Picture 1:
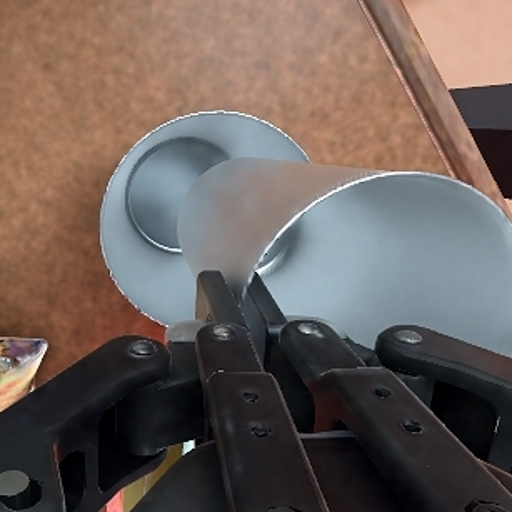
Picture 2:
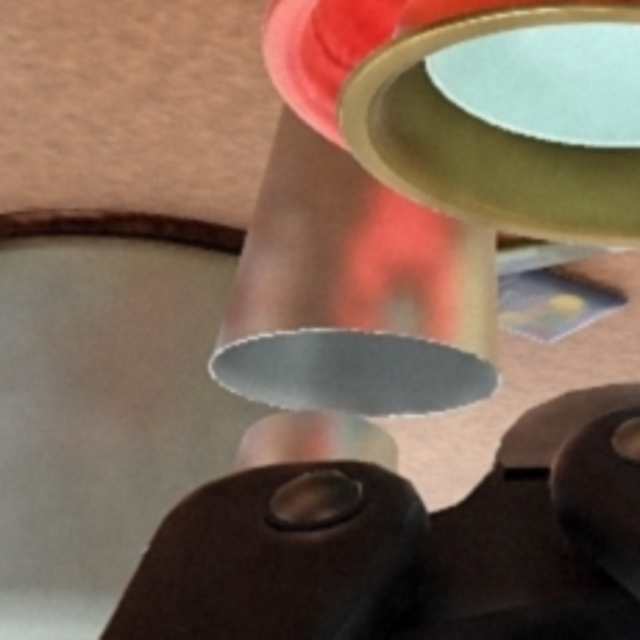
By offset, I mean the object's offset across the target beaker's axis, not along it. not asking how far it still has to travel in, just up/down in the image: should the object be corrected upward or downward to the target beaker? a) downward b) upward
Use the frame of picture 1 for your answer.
a

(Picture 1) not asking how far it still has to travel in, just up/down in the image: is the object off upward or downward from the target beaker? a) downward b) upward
b

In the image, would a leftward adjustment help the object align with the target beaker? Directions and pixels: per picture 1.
Yes

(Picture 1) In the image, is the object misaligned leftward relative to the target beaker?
No

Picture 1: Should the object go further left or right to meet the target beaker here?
left

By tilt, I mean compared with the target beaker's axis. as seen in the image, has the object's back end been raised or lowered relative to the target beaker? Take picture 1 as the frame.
it's been lowered.

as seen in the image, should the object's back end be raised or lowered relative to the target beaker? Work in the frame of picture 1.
it should be raised.

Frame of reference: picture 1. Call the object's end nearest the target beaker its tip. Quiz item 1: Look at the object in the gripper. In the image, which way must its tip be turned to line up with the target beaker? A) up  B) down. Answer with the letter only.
B

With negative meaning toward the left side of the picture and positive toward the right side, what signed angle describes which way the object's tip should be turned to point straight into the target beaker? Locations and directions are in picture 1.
+7°

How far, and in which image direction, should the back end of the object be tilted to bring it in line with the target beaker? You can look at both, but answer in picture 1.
7° to the left

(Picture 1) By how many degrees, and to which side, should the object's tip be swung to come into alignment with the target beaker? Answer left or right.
7 degrees, right
